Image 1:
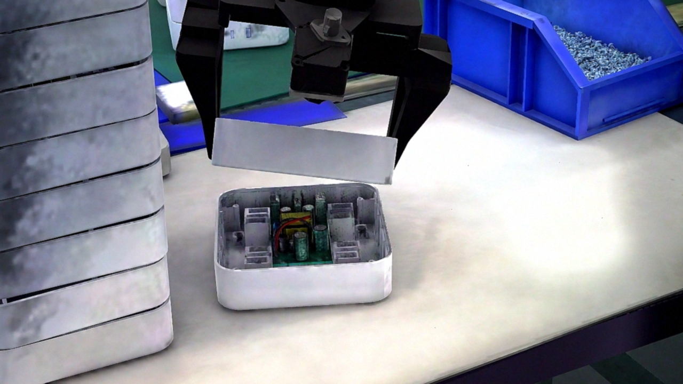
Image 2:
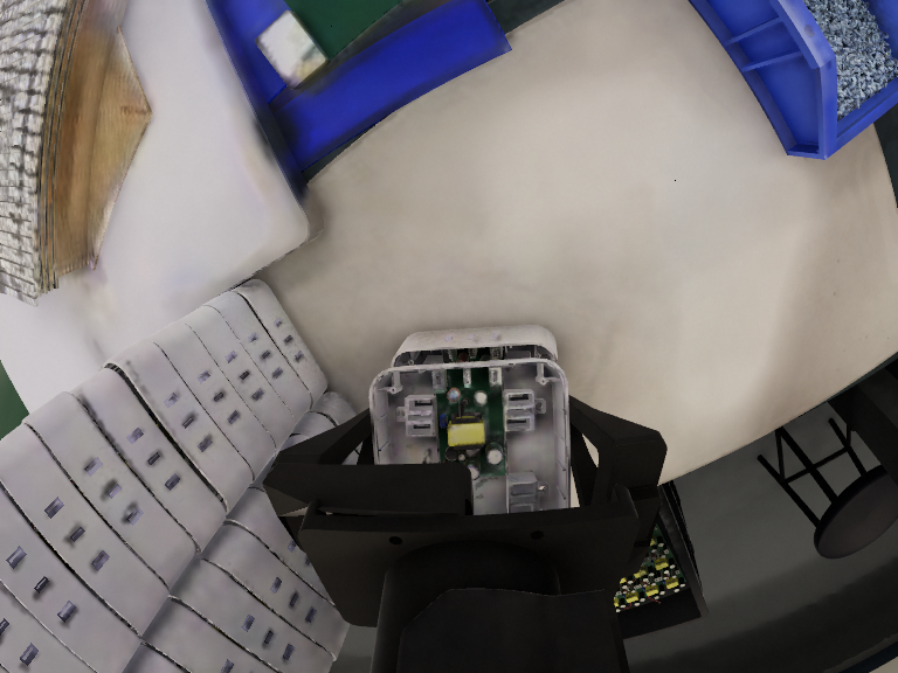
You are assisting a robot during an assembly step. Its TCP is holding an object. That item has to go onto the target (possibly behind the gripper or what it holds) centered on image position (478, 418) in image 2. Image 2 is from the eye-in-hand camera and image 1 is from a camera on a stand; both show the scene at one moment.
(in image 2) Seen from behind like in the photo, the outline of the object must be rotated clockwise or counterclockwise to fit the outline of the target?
counterclockwise
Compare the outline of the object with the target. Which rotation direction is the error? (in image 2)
Clockwise
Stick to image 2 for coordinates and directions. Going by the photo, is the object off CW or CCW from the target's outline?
It's off 2° CW.
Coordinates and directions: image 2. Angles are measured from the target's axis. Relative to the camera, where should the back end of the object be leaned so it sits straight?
Away from the camera
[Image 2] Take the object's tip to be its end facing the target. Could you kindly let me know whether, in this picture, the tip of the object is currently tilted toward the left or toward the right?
The tip is tilted toward the left.
